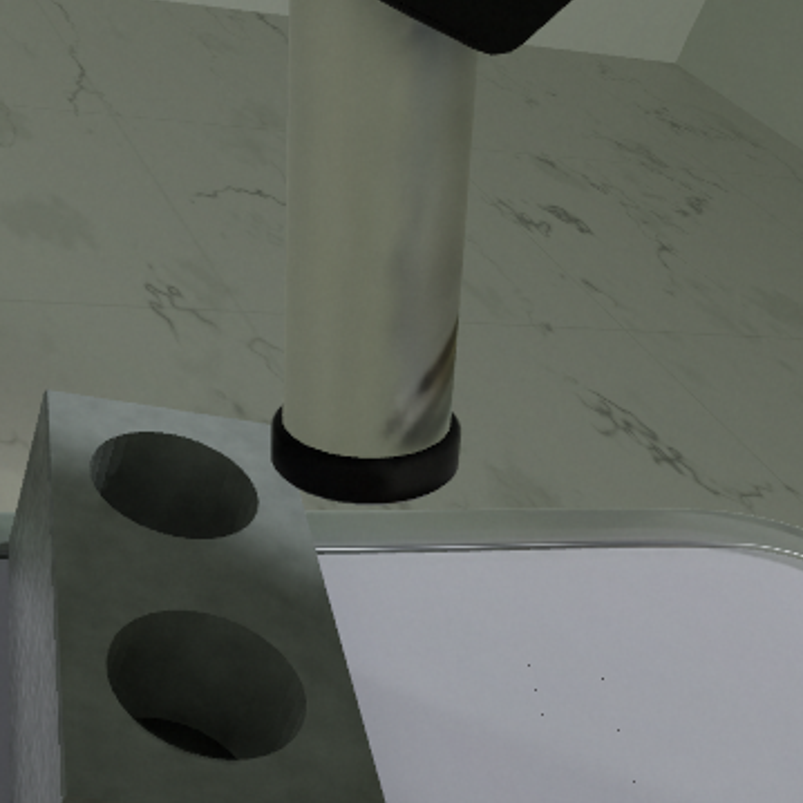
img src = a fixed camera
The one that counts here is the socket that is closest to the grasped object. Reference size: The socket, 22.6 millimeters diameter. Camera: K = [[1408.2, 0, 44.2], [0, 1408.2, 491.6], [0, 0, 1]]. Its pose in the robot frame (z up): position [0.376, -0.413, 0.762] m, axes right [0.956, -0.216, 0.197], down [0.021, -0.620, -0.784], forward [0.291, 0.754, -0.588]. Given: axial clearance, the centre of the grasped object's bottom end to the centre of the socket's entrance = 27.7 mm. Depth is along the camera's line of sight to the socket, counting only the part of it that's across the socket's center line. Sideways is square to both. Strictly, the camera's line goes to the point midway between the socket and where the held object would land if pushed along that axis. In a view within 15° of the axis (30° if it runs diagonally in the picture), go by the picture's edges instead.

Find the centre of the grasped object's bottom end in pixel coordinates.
(363, 462)
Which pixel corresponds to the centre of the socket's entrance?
(206, 680)
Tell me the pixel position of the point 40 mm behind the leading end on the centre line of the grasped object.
(385, 59)
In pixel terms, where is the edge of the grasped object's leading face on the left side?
(272, 452)
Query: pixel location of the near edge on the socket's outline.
(177, 748)
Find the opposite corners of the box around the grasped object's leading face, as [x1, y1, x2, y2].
[270, 420, 457, 508]
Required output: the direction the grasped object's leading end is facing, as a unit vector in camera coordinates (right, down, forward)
[0.06, 0.87, 0.49]
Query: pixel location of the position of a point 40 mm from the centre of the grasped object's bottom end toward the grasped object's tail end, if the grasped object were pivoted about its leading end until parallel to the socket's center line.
(518, 85)
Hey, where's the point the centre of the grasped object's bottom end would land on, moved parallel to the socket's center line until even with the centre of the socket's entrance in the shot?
(282, 657)
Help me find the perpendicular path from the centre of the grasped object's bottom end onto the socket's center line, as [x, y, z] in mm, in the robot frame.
[-10.4, -3.4, 0.0]
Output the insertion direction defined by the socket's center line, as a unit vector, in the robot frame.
[0.00, 0.00, -1.00]
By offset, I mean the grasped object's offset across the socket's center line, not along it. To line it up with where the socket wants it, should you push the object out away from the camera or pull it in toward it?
Pull in
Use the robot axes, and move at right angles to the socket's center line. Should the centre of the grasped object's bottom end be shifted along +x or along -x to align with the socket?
-x
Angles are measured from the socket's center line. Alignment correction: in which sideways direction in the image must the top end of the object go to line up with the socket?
Right
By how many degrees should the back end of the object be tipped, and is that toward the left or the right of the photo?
17°, toward the right.
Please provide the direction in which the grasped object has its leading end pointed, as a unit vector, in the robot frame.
[0.22, -0.19, -0.96]
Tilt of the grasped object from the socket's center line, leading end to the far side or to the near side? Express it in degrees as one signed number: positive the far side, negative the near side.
-2
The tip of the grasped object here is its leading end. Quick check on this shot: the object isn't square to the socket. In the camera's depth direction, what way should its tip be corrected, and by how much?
Away from the camera, 2°
